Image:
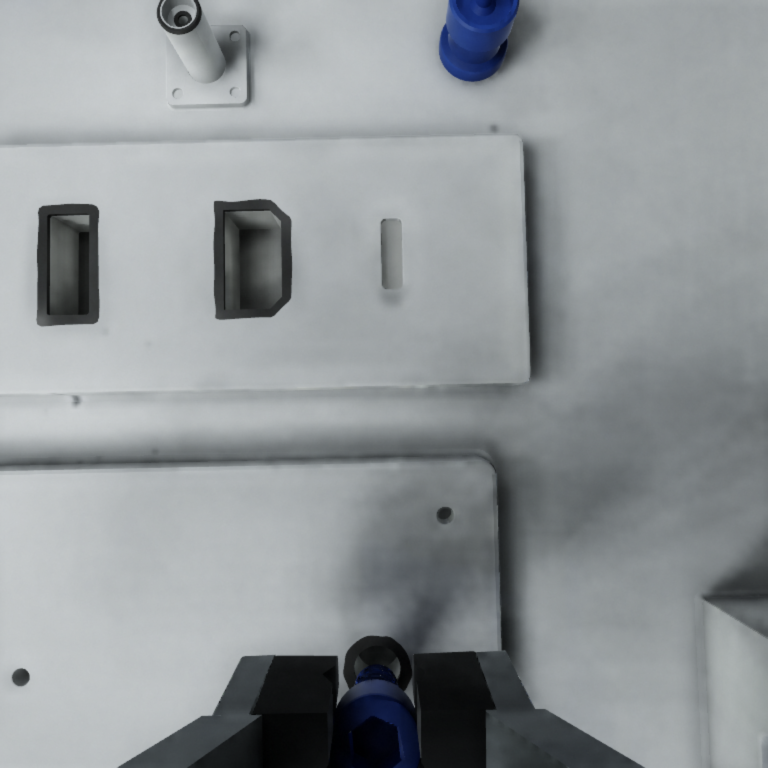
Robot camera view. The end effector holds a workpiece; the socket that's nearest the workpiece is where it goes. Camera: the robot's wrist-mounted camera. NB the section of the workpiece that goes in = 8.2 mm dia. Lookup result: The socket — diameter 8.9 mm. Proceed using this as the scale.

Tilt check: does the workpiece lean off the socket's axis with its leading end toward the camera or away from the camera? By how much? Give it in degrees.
Away, 13 degrees
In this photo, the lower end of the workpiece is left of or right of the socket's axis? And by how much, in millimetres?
0 mm
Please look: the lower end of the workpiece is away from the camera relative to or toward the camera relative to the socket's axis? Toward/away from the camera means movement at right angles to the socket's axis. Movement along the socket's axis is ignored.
Away
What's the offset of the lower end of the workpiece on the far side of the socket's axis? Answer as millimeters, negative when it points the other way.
+2
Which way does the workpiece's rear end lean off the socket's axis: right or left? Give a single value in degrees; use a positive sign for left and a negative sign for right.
0
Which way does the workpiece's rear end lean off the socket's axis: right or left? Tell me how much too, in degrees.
0 degrees
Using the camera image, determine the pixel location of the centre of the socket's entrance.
(377, 669)
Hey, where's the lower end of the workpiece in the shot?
(376, 687)
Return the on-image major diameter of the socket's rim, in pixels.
48 px
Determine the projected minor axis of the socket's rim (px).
46 px
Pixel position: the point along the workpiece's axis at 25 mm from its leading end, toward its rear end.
(375, 737)
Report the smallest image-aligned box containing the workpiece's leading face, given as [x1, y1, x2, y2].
[354, 663, 398, 712]
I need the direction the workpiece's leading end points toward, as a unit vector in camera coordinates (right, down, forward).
[-0.01, 0.27, 0.96]
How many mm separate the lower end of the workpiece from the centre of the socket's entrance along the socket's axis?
2 mm
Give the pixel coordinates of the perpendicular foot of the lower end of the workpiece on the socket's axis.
(377, 674)
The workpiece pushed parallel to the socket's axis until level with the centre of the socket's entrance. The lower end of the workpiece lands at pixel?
(376, 682)
